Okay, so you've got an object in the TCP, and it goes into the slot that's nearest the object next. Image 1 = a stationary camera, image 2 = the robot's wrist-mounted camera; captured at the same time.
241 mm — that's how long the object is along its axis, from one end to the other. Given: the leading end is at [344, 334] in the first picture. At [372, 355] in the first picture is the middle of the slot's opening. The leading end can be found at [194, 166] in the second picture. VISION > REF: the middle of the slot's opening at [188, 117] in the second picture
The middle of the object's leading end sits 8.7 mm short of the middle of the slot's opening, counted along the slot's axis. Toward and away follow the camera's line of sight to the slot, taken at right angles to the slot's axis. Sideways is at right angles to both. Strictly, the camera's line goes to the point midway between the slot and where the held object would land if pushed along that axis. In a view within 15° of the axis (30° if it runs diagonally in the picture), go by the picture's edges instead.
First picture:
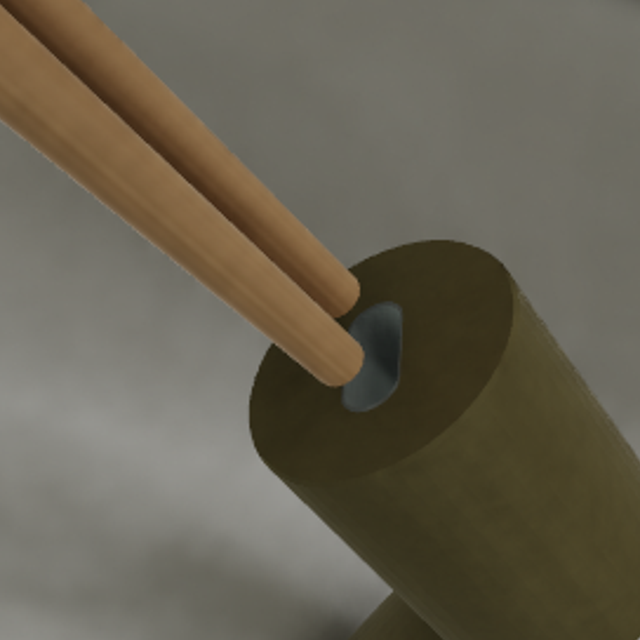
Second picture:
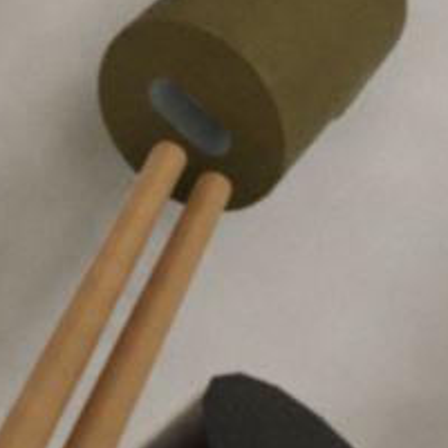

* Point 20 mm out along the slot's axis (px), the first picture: [260, 223]
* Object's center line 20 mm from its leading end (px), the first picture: [220, 221]
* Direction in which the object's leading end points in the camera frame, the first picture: [0.60, 0.42, 0.68]
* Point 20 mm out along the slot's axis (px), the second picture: [112, 193]
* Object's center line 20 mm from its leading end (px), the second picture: [144, 267]
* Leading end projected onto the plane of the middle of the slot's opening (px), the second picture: [225, 133]
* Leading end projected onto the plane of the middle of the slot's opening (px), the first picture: [391, 388]
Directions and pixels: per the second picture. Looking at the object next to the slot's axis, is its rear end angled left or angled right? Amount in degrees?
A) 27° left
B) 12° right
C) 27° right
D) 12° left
B
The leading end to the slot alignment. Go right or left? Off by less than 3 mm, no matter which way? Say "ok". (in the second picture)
Left
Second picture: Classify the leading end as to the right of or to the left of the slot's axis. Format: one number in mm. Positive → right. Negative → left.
5.2
